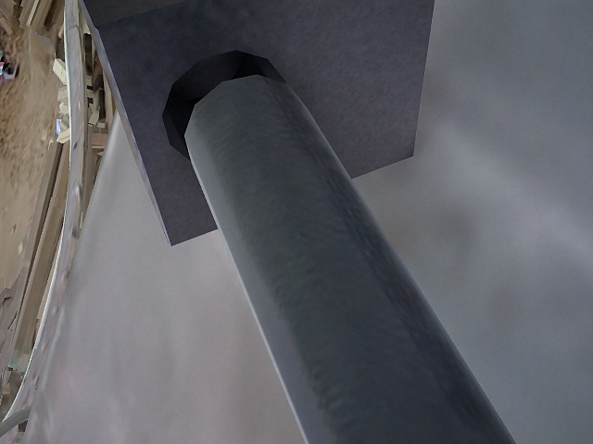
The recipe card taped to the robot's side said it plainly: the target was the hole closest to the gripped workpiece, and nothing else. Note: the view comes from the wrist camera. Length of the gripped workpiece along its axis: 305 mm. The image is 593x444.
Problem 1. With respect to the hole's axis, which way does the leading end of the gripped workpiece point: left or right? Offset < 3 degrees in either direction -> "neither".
neither

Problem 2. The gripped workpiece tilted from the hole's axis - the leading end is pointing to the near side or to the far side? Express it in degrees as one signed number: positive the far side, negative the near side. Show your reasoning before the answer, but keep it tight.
Leading end at (248, 134)
50 mm back along its center line: (317, 268)
If it were straight, that would be at (330, 274)
The difference has a component of 10.2 px to the near side
At about 2.28 px/mm, that's 10.2 / 2.28 = 4.5 mm
Its back end leans asin(4.5 / 50) = 5° that way, so its leading end points to the far side
Answer: 5

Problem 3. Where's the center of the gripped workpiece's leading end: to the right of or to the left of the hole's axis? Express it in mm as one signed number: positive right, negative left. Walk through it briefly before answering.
Leading end at (248, 134), hole at (227, 113)
Gap along the axis ≈ 10.6 mm
Pushed straight in, it lands at (234, 110)
Its miss has a component of 7.0 px right
Scale that way ≈ 3.59 px/mm
Offset = 7.0 / 3.59 = 1.9 mm
Answer: 1.9

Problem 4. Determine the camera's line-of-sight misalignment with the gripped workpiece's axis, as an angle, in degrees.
41 degrees

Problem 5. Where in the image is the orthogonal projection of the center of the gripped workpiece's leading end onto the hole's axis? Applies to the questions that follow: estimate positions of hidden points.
(241, 137)
